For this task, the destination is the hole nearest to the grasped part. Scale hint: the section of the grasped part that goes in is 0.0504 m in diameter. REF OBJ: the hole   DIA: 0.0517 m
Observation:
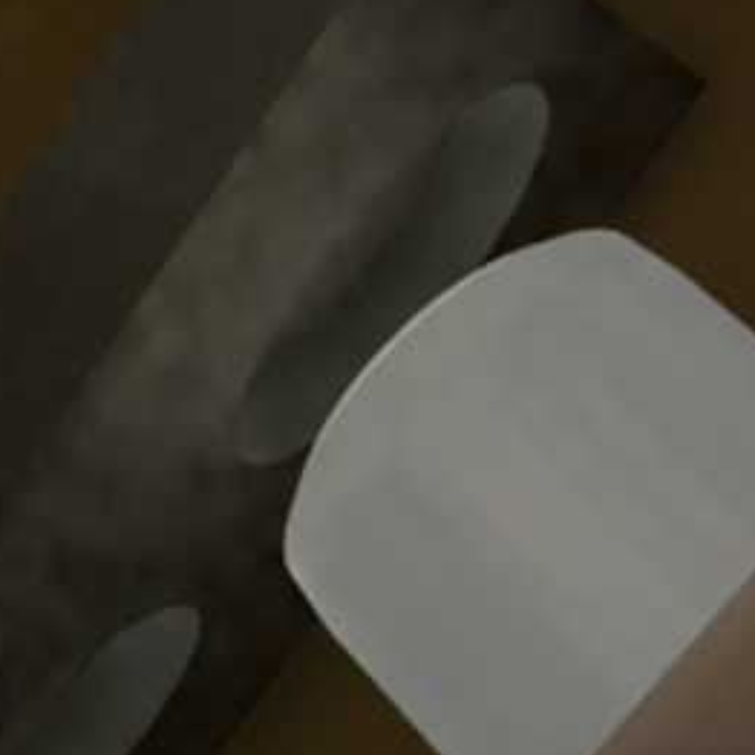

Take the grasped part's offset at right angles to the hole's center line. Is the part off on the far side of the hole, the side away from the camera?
No

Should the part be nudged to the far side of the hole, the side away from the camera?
Yes

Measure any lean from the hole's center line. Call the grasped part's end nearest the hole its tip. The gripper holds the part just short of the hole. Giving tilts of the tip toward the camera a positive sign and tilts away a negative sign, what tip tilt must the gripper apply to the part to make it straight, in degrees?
+12°

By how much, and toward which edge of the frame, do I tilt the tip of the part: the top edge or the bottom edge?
5° toward the bottom edge

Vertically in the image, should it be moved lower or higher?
Higher

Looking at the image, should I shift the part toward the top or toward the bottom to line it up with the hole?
Shift it toward the top of the image.

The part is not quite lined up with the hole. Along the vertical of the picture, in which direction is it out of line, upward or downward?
Downward
